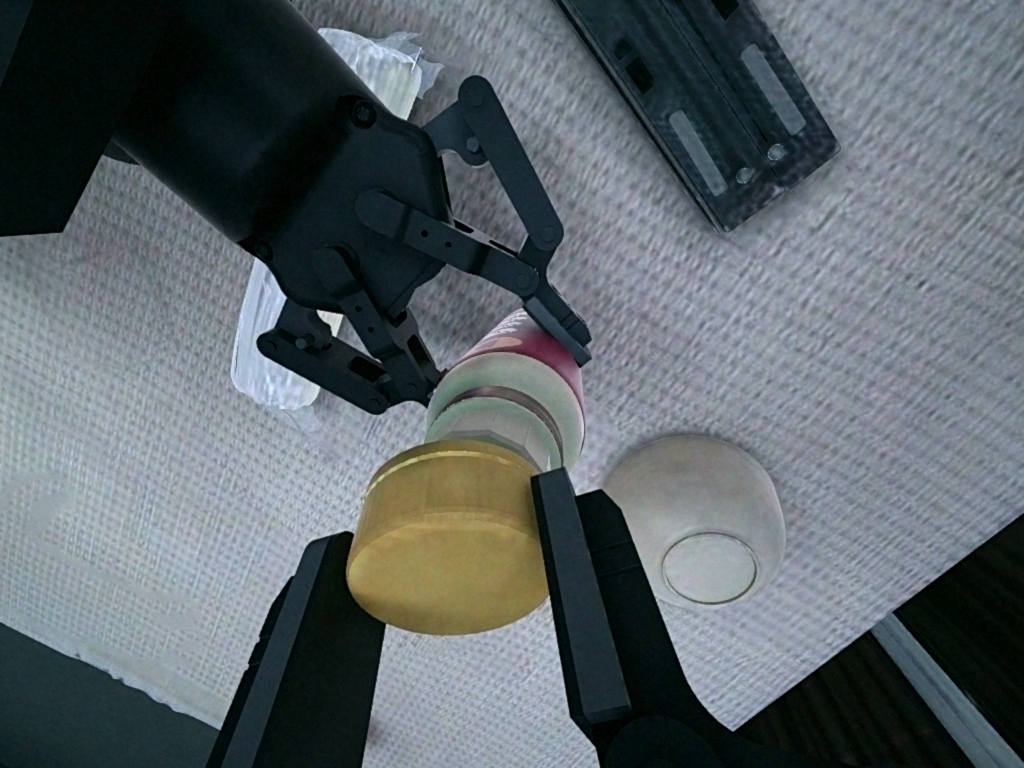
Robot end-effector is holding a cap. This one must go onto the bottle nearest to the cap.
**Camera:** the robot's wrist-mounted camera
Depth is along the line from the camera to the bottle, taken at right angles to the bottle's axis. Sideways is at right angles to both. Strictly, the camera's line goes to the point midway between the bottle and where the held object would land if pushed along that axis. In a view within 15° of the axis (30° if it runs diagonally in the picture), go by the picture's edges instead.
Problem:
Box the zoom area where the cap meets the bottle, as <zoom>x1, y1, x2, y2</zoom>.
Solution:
<zoom>330, 380, 610, 660</zoom>
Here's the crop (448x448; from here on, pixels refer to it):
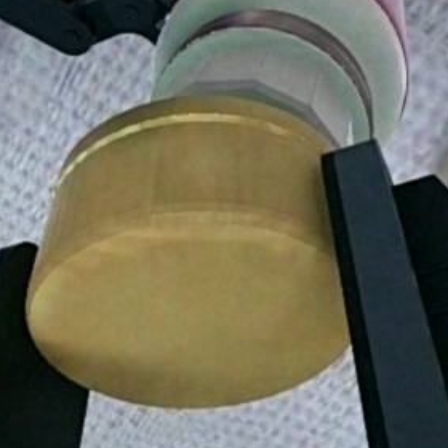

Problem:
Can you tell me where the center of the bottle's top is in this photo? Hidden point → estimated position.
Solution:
[238, 182]

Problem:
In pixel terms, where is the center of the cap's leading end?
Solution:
[206, 203]

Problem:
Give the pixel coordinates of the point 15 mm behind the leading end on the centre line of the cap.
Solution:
[201, 305]

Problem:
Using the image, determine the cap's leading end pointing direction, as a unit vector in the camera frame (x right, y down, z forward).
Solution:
[-0.07, -0.55, 0.83]

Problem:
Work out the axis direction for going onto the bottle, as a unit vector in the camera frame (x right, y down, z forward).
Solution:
[0.14, -0.31, 0.94]

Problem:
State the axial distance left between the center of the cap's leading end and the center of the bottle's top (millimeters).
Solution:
8.2 mm

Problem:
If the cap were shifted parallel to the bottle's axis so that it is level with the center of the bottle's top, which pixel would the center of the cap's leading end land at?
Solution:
[220, 170]

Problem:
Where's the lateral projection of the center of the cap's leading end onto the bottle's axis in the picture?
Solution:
[226, 216]

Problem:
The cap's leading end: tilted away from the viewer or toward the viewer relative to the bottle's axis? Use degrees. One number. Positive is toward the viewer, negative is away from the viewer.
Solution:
+10

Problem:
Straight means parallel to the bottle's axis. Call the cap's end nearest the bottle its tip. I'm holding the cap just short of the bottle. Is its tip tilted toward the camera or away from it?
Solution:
Toward the camera.

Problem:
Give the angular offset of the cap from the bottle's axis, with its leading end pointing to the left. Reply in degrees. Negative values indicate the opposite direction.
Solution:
+16

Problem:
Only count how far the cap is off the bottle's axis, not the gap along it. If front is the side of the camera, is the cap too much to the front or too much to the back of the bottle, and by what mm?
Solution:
Too much to the front, 0.7 mm.

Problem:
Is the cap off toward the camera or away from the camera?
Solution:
toward the camera

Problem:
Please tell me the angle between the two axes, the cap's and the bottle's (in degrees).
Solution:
19°
